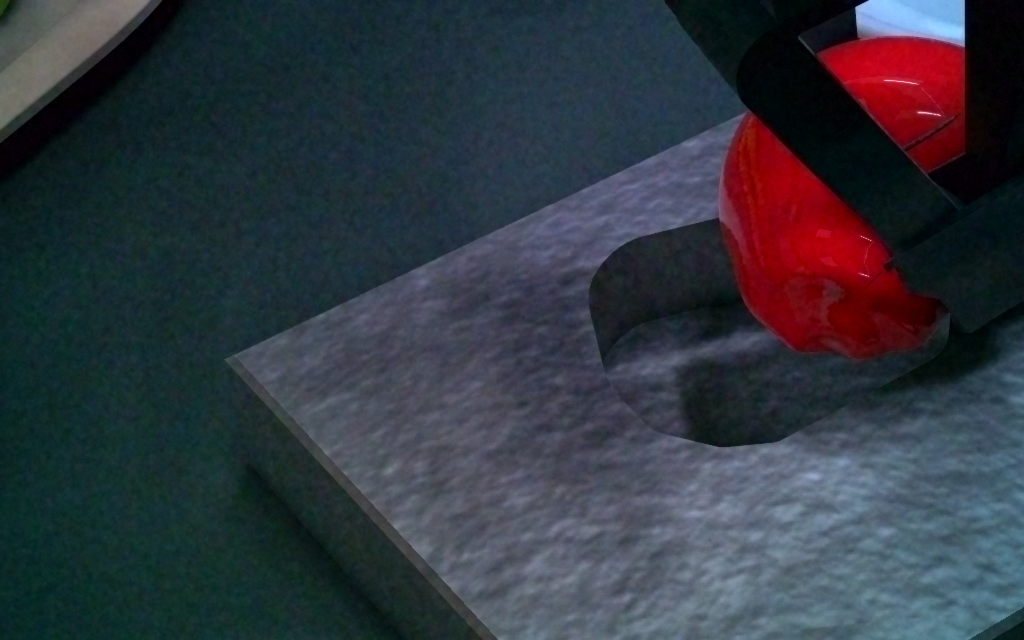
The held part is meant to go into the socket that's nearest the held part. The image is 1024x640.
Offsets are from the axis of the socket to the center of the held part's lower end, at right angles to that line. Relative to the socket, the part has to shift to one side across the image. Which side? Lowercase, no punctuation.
left
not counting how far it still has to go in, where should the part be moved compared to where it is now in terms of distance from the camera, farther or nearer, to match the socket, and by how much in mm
nearer, 6.0 mm
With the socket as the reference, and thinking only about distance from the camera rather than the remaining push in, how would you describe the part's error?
Further from the camera than the target
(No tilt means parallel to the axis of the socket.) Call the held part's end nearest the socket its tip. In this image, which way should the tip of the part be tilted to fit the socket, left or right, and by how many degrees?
Left, 7 degrees
